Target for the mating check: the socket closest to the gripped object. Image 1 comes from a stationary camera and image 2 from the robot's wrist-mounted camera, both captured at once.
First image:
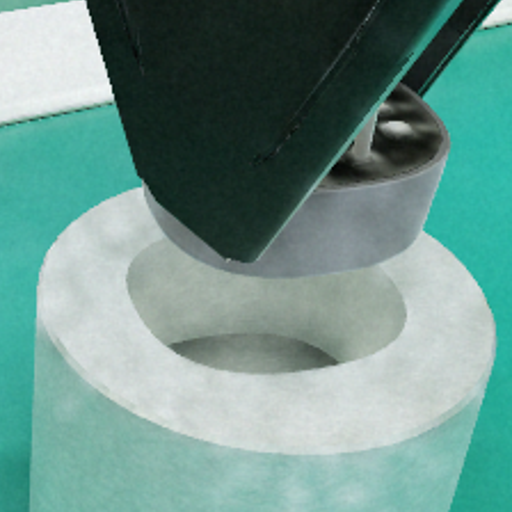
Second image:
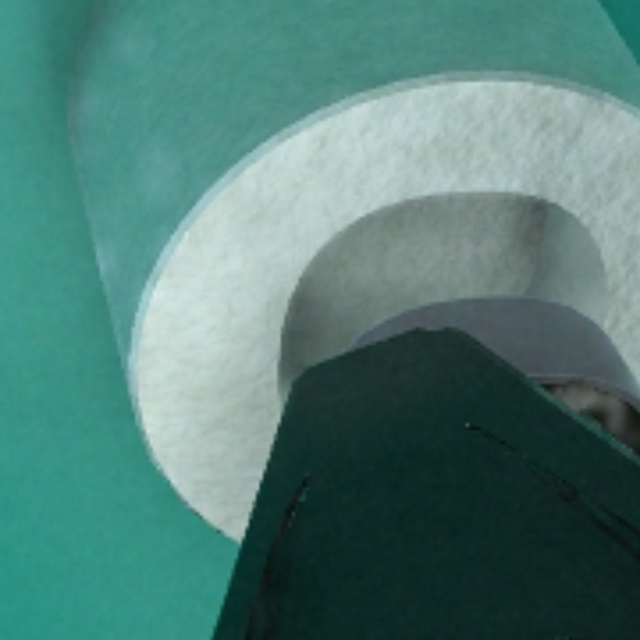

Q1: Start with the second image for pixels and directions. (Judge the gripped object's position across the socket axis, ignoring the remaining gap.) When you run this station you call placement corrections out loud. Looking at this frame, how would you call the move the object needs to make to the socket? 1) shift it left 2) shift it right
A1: 2
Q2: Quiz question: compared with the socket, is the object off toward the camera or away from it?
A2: Toward it
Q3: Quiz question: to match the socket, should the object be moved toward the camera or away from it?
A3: Away from it
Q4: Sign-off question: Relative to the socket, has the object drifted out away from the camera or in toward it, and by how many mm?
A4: In toward the camera, 1.7 mm
